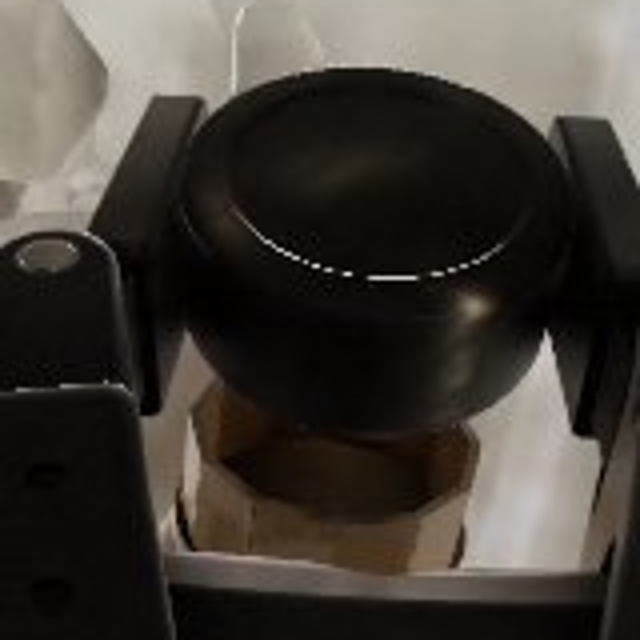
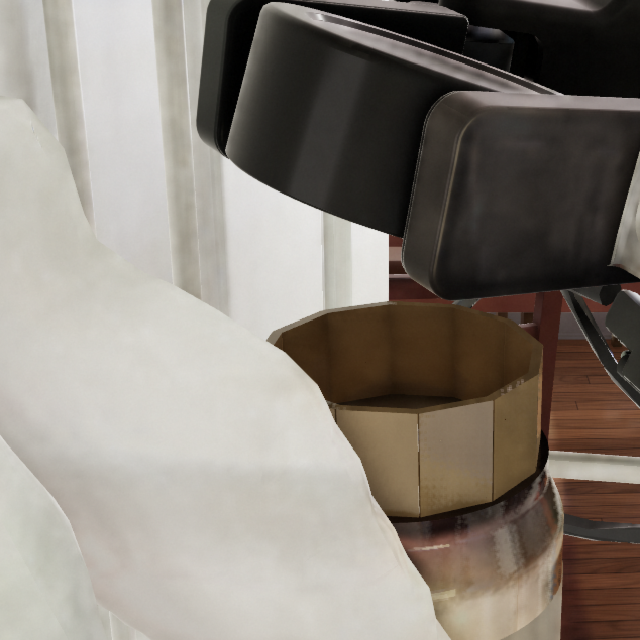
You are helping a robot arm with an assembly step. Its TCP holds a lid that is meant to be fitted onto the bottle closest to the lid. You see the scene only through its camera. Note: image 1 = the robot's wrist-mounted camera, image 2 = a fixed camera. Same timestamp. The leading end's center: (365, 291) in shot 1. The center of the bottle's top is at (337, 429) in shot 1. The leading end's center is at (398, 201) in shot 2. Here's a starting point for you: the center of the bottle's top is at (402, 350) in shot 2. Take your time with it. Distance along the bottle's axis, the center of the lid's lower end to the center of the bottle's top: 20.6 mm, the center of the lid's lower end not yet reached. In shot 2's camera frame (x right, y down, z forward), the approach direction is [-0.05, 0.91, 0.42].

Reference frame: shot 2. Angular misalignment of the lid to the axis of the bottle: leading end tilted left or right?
left
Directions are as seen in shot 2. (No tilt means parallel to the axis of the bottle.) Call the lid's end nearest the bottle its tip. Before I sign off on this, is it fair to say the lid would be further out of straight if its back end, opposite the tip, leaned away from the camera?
Yes
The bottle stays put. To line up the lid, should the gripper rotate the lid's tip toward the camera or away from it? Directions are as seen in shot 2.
Rotate the tip 5° away from the camera.
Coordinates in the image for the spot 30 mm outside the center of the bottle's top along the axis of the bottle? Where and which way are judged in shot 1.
(373, 220)
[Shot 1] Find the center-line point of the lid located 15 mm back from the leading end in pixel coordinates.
(374, 194)
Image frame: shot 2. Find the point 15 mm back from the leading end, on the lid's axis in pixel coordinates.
(432, 87)
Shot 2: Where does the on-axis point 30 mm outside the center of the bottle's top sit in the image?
(400, 129)
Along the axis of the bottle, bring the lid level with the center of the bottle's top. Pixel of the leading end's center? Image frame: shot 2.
(400, 349)
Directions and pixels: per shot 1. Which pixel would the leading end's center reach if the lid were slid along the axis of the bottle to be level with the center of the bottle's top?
(341, 429)
